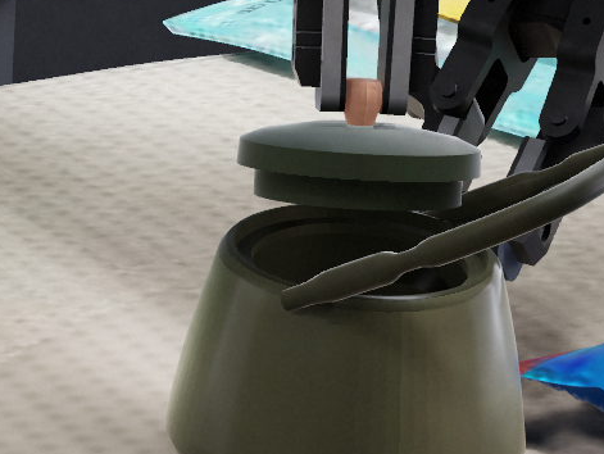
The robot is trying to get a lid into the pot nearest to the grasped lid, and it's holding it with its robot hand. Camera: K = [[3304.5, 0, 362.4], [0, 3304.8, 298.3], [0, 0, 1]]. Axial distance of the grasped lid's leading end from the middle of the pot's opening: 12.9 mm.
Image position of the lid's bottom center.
(357, 198)
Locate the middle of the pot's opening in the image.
(361, 248)
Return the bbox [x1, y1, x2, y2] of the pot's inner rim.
[235, 204, 488, 296]
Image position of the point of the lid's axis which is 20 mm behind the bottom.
(361, 124)
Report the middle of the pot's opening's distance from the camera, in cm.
89.4 cm
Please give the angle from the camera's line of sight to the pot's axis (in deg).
69.4
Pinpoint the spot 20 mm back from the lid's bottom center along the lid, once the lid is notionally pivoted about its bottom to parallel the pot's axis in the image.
(363, 128)
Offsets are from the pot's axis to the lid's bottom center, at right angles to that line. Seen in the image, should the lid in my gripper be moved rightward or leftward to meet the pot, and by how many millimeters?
Rightward, 2.3 mm
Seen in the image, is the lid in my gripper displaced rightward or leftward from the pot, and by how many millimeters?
Leftward, 2.3 mm
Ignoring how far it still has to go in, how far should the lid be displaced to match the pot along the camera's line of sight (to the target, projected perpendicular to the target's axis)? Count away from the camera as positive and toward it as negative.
-3.6 mm
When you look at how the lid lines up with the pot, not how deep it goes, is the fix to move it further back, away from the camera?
No
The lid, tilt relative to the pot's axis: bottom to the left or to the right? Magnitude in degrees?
1.7° right
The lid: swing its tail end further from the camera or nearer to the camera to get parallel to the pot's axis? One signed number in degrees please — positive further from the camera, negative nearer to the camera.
-13.9
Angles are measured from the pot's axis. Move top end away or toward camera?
toward
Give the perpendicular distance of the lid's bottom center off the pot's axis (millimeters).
4.3
